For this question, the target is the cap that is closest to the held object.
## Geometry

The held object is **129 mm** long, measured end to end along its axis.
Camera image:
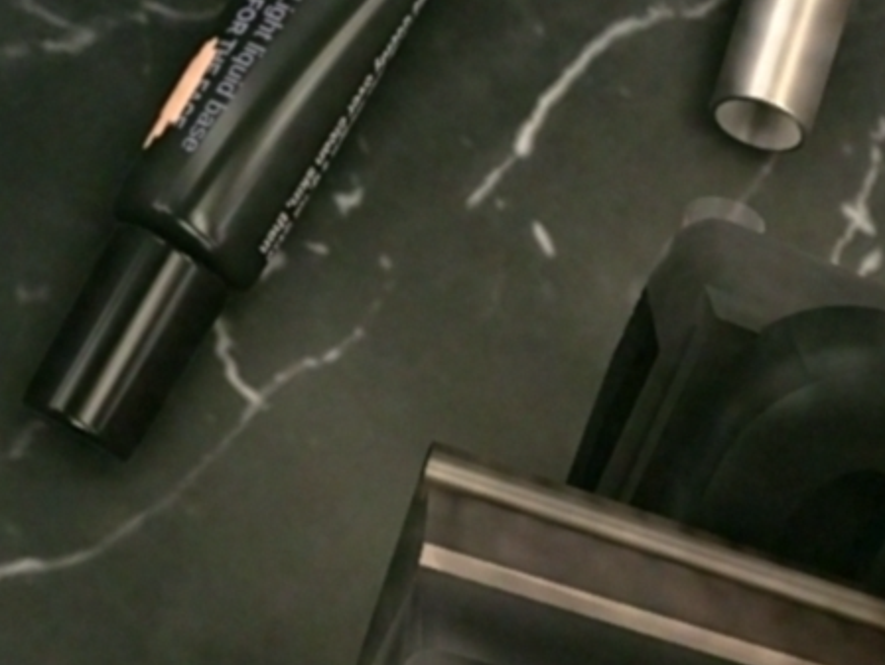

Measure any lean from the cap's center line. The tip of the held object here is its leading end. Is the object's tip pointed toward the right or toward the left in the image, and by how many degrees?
Toward the left, 3°
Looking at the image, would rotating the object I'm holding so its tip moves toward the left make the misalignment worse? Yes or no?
Yes
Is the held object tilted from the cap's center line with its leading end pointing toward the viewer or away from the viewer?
Away
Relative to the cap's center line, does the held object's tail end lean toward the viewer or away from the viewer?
Toward
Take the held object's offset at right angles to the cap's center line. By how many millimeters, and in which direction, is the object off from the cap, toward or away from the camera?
7.4 mm toward the camera
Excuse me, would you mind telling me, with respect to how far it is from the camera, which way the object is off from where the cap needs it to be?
Too near the camera
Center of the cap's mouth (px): [758, 125]
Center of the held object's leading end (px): [724, 219]
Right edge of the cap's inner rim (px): [800, 139]
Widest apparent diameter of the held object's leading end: 80 px
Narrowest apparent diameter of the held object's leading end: 40 px
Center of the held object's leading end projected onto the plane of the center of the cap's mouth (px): [762, 98]
